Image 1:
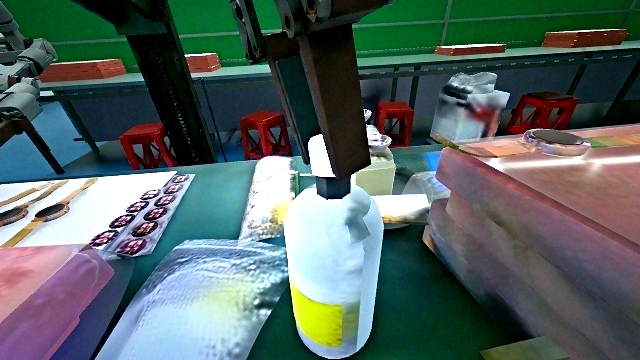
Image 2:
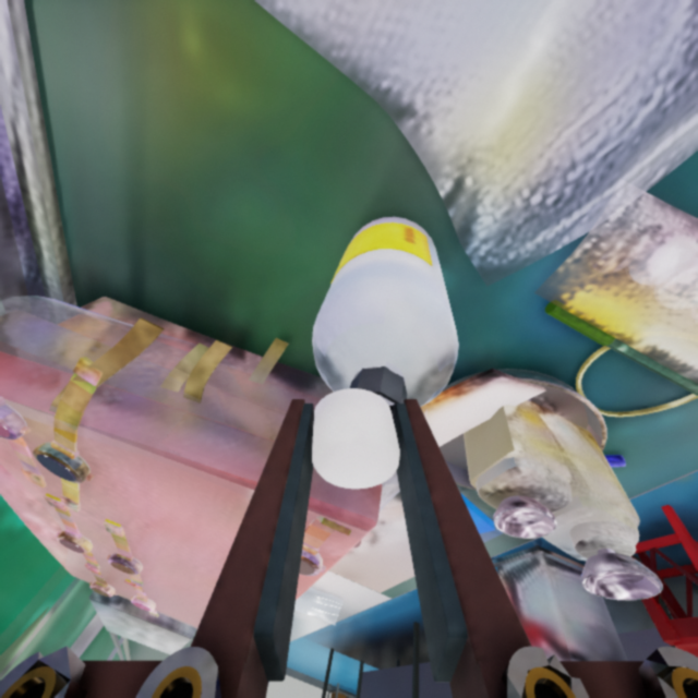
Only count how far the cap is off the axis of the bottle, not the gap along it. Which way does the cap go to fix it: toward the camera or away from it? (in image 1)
Away from the camera, 7.4 mm.

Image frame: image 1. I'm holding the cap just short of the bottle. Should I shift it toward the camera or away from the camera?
I should shift it away from the camera.

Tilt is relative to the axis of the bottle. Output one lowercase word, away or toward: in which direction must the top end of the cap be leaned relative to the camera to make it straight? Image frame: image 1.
toward

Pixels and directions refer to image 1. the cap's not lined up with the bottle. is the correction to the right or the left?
to the left

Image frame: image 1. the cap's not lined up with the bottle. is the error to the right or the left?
to the right

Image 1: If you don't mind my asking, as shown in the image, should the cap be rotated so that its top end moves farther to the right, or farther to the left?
Its top end should move 6.7° farther to the right.

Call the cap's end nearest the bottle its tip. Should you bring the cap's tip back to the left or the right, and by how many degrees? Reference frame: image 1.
The left, 6.7°
